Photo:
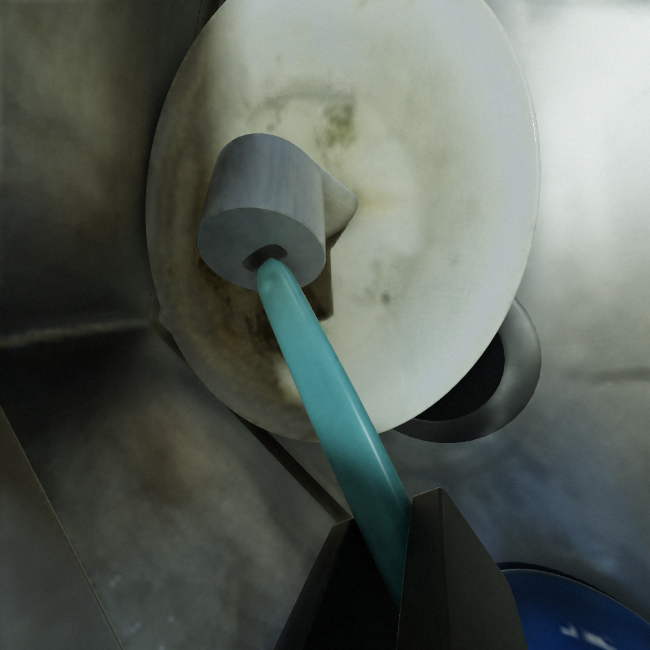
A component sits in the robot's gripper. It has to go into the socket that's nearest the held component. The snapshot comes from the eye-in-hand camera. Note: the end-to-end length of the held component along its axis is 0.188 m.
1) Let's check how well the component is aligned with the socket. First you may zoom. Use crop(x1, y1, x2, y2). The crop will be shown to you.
crop(170, 200, 390, 420)
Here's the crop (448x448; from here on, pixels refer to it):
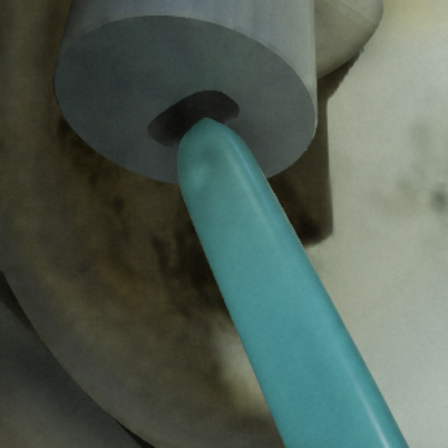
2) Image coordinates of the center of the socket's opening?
[192, 121]
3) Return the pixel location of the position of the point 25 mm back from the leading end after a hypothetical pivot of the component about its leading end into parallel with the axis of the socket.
[182, 256]
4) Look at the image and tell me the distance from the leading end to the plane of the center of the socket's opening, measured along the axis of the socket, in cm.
0.2
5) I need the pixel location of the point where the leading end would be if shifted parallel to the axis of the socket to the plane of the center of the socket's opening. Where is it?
[196, 120]
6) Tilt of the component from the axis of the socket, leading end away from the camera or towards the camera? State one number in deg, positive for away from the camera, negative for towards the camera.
9
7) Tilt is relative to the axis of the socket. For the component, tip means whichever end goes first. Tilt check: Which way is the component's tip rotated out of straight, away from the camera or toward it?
The tip is rotated 9° away from the camera.
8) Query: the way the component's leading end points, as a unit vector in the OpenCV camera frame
[-0.43, -0.81, 0.40]
